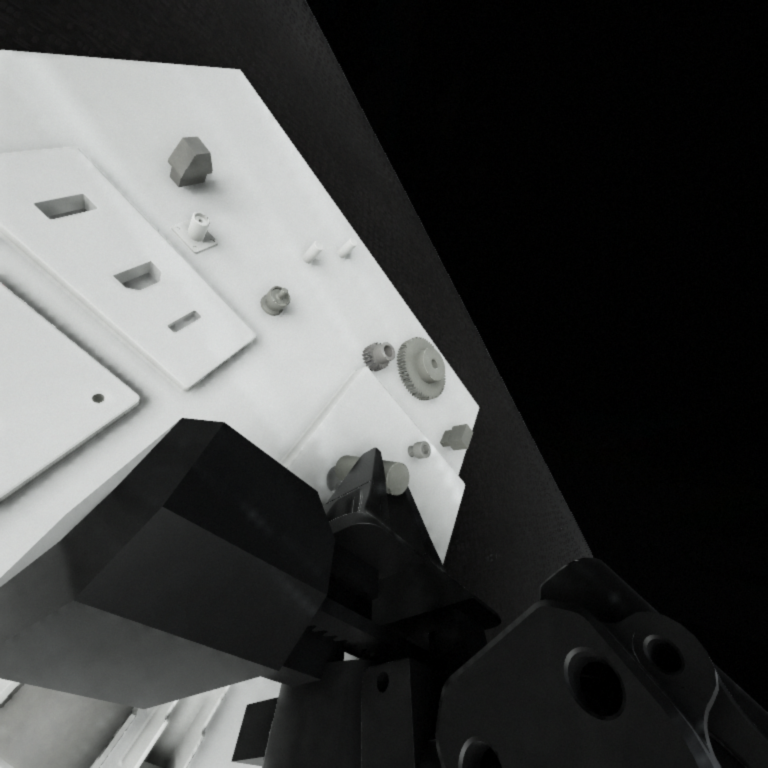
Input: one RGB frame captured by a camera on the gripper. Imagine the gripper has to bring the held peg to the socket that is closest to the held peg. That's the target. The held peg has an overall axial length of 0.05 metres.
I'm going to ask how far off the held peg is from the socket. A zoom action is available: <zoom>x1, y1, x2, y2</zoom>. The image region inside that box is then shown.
<zoom>300, 390, 430, 520</zoom>
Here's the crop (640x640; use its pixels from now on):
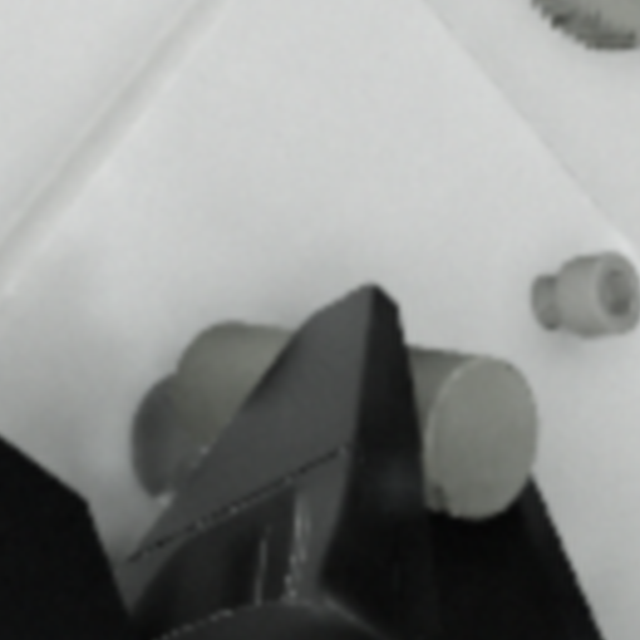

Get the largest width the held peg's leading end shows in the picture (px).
131

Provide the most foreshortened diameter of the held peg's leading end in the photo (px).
103

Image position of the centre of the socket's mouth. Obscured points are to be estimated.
x=188, y=439

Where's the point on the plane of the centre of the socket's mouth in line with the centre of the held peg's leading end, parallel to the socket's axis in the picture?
x=212, y=385

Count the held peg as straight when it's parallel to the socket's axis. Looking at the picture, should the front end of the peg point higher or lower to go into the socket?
lower

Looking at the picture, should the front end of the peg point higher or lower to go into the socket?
lower

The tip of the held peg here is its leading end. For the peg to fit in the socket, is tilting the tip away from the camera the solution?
No

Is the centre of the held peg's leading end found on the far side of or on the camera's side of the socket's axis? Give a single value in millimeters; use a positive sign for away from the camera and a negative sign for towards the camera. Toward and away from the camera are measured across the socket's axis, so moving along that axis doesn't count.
3.7

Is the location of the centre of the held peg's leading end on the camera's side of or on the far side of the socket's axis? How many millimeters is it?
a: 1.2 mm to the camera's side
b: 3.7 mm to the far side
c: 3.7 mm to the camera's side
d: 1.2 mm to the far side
b

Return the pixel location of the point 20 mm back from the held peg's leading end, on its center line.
x=316, y=403

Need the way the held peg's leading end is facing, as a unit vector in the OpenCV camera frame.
[-0.65, 0.11, 0.75]

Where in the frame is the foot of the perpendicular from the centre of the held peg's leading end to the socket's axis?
x=201, y=438

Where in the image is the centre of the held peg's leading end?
x=224, y=384
